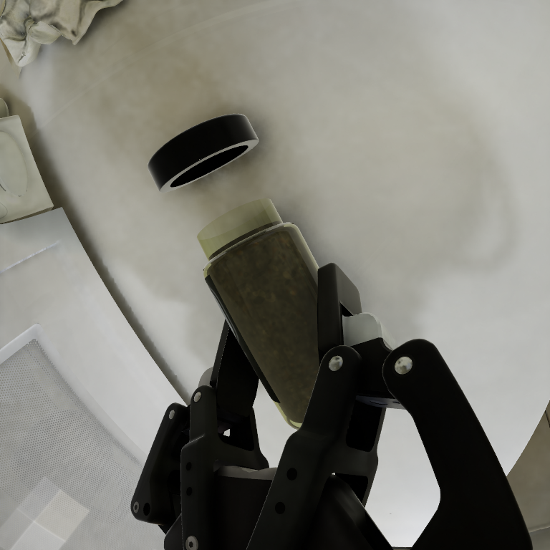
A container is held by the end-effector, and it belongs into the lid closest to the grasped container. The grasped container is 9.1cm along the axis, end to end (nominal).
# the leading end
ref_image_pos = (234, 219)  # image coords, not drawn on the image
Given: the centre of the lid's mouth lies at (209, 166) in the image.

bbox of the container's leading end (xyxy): [196, 198, 271, 239]
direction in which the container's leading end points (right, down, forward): [-0.46, -0.89, -0.03]
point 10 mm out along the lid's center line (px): (220, 187)
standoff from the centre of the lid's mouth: 24 mm
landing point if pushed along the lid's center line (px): (207, 168)
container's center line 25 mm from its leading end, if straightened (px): (261, 271)
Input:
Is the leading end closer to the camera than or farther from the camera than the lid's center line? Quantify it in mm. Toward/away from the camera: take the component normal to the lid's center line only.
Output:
Hard to tell from this view: somewhere between 4 mm closer and 8 mm farther. I'd look again from closer, or from another side.
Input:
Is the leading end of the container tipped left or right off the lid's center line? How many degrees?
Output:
0°
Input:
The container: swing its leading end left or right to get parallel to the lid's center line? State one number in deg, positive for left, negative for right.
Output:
0
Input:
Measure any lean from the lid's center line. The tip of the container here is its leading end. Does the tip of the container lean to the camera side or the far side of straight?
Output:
It leans to the far side, by 15°.
